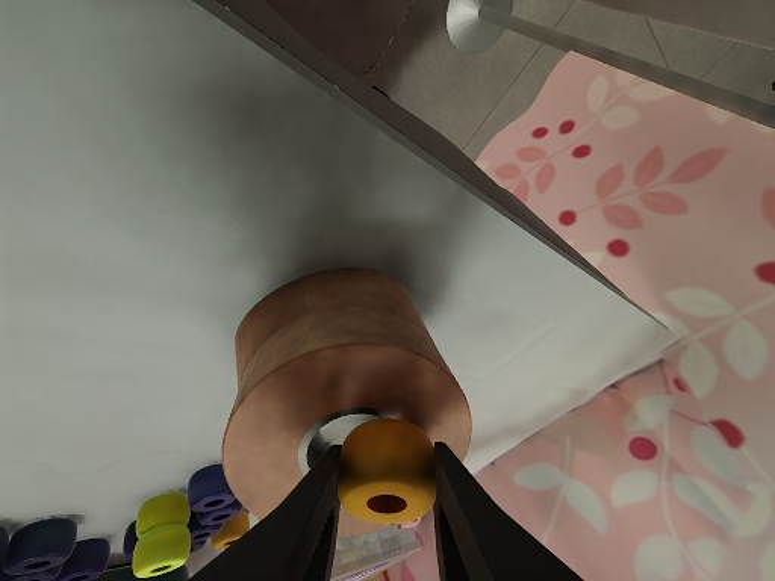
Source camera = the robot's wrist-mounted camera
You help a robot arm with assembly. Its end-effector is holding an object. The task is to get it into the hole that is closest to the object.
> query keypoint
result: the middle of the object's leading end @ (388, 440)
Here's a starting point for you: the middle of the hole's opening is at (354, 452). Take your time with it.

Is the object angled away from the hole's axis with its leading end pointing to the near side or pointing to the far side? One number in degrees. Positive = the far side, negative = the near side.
-12
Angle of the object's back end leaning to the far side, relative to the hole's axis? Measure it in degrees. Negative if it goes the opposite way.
+12
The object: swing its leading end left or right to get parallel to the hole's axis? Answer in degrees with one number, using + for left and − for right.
+13
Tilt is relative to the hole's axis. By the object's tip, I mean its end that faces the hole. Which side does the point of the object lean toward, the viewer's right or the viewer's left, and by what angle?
The viewer's right, 13°
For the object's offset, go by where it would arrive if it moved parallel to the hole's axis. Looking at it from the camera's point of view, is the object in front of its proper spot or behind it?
front
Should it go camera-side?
No.
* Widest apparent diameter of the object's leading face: 83 px
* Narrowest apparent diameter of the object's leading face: 48 px
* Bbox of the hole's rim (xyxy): [306, 414, 401, 487]
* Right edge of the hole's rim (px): (400, 441)
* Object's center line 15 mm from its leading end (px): (387, 491)
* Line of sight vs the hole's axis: 46 deg
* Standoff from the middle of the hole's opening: 3 mm
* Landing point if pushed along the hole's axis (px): (386, 432)
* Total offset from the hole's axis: 12 mm
